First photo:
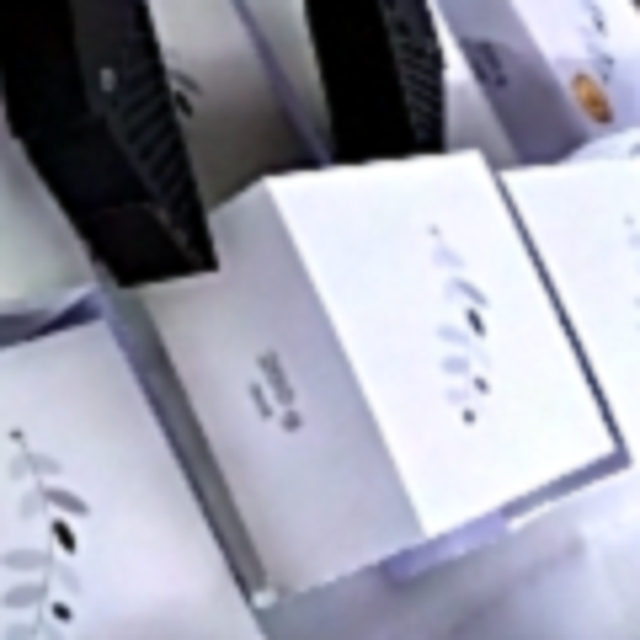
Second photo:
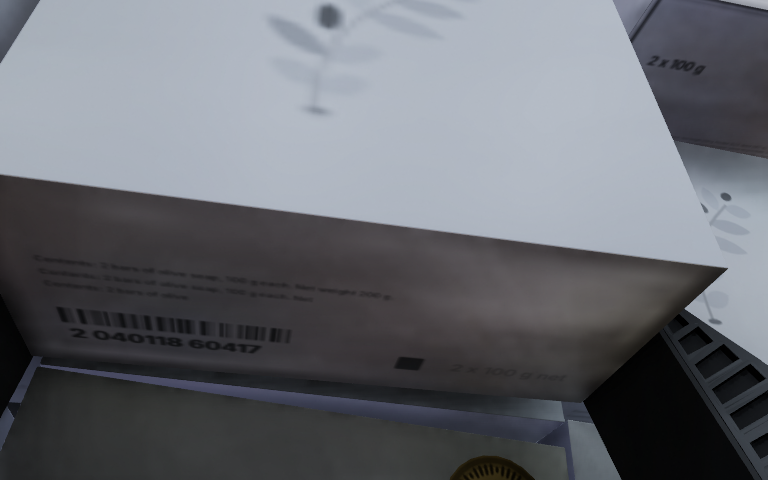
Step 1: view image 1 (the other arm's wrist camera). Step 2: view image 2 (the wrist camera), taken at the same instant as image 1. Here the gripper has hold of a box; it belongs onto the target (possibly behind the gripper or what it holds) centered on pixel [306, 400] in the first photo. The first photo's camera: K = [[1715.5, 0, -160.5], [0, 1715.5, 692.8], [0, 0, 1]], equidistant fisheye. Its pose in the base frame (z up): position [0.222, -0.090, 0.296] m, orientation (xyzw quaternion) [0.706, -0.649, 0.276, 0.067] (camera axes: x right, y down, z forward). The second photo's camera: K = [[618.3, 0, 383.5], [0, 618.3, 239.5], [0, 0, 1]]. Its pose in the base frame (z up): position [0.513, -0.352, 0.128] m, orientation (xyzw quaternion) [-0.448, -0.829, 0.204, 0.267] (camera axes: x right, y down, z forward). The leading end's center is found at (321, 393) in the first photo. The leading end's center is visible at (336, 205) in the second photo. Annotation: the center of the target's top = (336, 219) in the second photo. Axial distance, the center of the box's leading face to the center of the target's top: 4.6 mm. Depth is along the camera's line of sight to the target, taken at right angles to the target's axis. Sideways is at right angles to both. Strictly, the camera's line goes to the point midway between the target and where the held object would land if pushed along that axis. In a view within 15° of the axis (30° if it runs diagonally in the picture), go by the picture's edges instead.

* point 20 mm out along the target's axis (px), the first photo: (359, 370)
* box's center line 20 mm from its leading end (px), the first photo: (378, 364)
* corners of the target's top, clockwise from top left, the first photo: (99, 279), (345, 226), (480, 508), (255, 611)
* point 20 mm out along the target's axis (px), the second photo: (355, 161)
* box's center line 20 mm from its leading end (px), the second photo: (350, 141)
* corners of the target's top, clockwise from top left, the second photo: (152, 54), (515, 131), (566, 424), (36, 365)
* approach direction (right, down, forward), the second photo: [-0.26, 0.58, 0.77]
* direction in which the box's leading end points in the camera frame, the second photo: [-0.20, 0.61, 0.77]
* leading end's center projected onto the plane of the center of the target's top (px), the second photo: (332, 217)
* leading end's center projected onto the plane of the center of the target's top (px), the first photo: (309, 400)

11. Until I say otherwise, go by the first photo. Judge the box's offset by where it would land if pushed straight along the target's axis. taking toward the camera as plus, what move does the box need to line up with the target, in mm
+1 mm

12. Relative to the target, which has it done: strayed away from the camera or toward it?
away

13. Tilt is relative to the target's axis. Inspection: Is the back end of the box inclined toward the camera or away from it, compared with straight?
The back end is inclined 3° away from the camera.

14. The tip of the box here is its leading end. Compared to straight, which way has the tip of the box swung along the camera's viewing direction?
Toward the camera

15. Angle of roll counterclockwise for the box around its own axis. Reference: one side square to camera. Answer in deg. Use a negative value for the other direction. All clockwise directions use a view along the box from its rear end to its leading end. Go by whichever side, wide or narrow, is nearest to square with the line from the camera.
-5

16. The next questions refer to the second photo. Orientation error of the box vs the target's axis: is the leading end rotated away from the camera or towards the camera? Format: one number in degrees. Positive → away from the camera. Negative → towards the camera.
-1

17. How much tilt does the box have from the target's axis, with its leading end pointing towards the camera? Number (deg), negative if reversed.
1

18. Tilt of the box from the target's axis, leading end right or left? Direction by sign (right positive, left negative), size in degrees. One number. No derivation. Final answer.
4

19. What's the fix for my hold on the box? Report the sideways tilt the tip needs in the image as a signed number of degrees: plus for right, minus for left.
-4°
